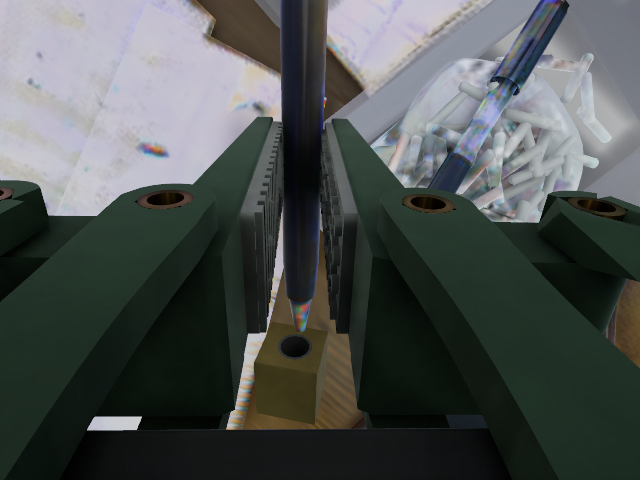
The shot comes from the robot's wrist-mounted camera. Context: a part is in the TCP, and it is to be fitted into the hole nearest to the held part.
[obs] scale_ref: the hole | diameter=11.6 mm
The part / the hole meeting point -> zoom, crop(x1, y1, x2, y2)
crop(220, 220, 370, 370)
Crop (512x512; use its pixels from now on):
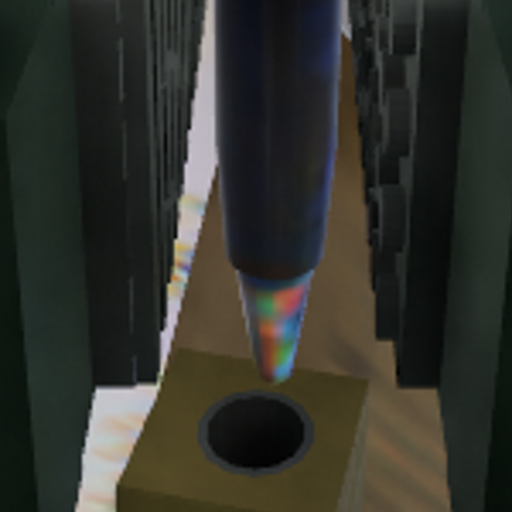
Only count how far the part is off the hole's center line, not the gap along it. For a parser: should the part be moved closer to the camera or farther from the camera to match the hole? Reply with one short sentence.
It should be moved farther from the camera.
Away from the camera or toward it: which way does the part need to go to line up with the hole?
away
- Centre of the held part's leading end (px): (273, 383)
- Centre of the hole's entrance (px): (255, 431)
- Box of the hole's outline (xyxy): [207, 396, 304, 469]
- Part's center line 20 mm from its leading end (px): (274, 237)
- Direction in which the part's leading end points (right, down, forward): [-0.03, 0.87, 0.50]
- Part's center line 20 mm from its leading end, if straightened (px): (275, 239)
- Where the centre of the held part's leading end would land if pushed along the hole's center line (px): (272, 455)
